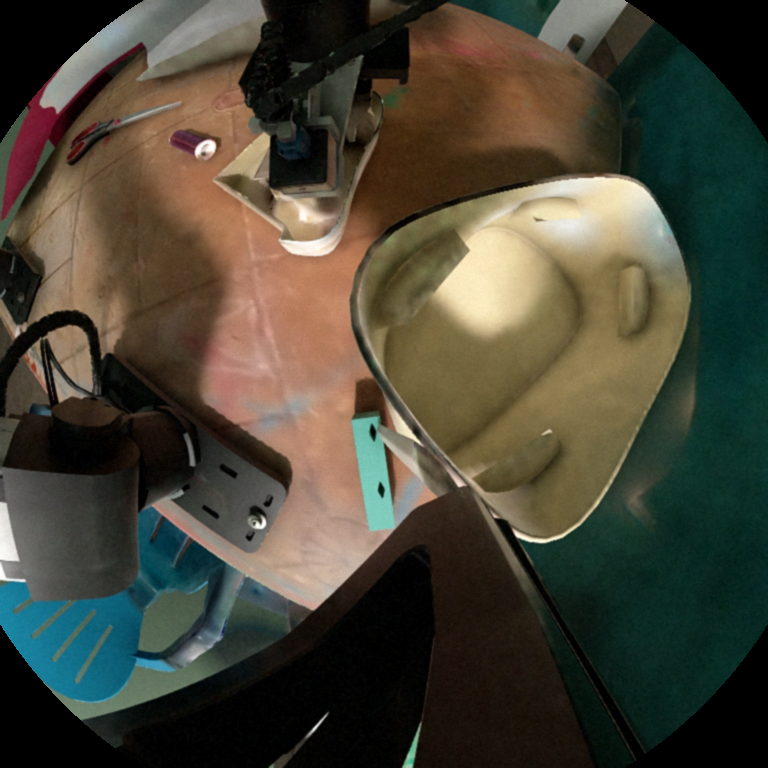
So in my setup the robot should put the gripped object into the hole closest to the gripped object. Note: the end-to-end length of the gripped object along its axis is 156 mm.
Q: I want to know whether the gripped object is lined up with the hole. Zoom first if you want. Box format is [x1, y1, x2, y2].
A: [310, 370, 410, 470]
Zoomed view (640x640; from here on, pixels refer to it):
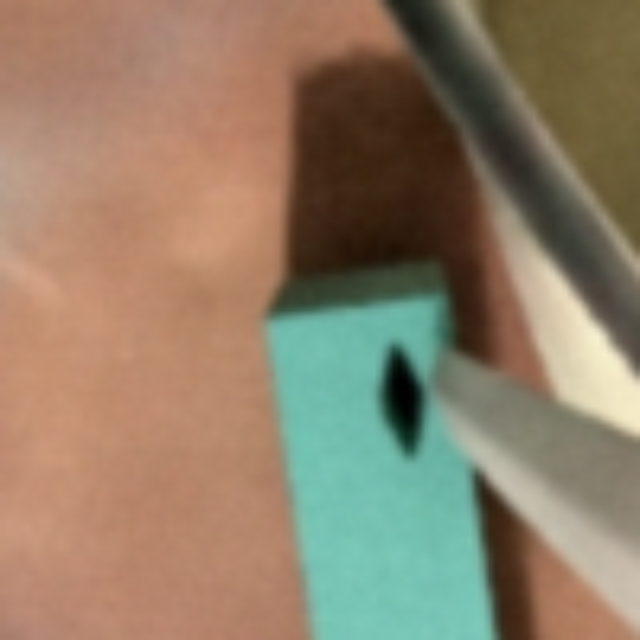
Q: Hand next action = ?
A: Swing the gripped object's back end 5° to the left and 4° toward the bottom of the picture, pivoting on its leading end. Shift the gripped object 3.5 mm to the left and 1.9 mm toward the bottom of the picture. Then guide it straight in.
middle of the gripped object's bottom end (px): (440, 384)
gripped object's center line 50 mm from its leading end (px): (517, 456)
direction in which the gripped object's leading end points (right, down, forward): [-0.12, 0.05, 0.99]
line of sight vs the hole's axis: 10°
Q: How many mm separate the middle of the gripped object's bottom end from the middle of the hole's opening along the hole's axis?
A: Hard to tell from nearly end-on: about 0 to 7 mm. A side view would help.
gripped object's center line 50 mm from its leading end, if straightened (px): (455, 501)
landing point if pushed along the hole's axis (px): (439, 381)
